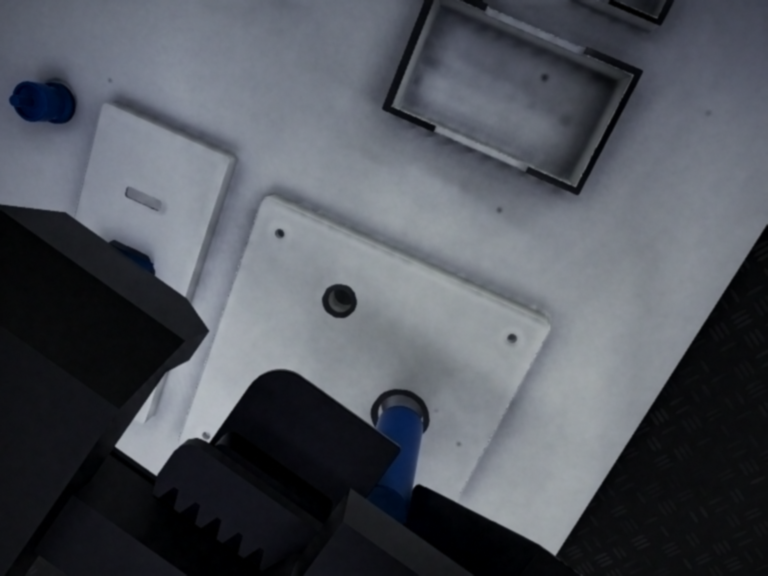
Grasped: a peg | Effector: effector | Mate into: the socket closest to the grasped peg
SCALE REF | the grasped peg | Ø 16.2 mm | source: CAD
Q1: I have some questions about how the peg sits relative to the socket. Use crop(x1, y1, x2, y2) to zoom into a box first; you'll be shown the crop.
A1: crop(310, 340, 500, 530)
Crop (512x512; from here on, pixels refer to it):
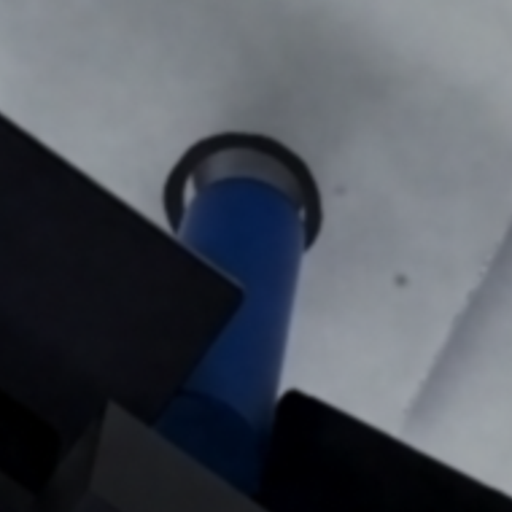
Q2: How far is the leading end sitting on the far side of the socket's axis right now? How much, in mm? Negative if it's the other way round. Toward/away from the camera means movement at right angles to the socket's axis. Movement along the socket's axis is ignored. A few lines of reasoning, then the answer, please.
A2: Leading end at [243, 232], socket at [243, 204]
Gap along the axis ≈ 12.6 mm
Pushed straight in, it lands at [255, 188]
Its miss has a component of 19.1 px towards the camera
Scale that way ≈ 6.46 px/mm
Offset = 19.1 / 6.46 = 3.0 mm
=> -3.0
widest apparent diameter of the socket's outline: 124 px
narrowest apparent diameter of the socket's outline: 109 px
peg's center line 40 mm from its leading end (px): [198, 409]
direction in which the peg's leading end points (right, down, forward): [0.15, -0.25, 0.96]
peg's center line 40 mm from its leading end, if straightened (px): [194, 412]
